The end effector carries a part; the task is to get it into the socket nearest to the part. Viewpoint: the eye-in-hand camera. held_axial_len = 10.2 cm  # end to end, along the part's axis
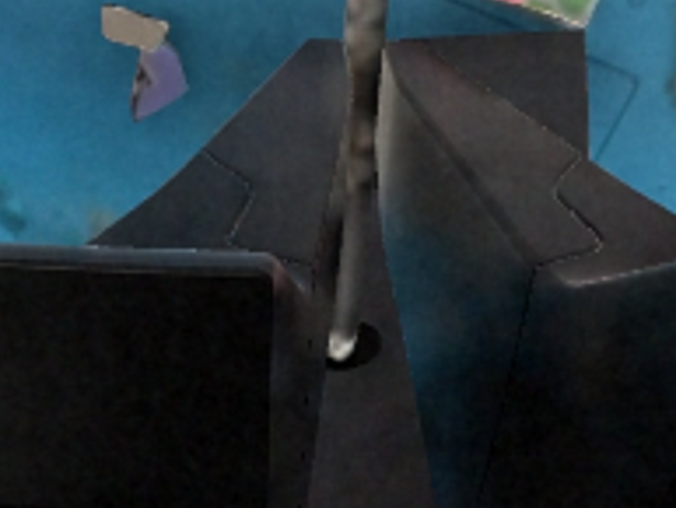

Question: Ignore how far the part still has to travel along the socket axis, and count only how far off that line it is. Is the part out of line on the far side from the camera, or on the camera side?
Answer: On the camera side, 2.1 mm.
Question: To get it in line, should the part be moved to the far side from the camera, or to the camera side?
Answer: To the far side from the camera, 2.1 mm.
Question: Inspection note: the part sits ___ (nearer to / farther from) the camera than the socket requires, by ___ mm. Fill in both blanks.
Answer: Nearer to, 2.1 mm
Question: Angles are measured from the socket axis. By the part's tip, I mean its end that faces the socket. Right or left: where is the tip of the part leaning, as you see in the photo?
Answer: left
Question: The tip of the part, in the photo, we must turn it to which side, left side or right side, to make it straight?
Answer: right
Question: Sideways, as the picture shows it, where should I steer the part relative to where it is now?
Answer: Further right
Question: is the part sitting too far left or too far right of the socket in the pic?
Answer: too far left
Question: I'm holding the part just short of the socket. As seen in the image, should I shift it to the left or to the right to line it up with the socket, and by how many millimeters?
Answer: To the right, 0.9 mm
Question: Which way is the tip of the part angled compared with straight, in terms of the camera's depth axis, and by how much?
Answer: Away from the camera, 6.3°
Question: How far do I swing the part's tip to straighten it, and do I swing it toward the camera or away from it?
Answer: 6.3°, toward the camera
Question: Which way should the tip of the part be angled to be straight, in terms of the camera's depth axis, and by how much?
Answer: Toward the camera, 6.3°
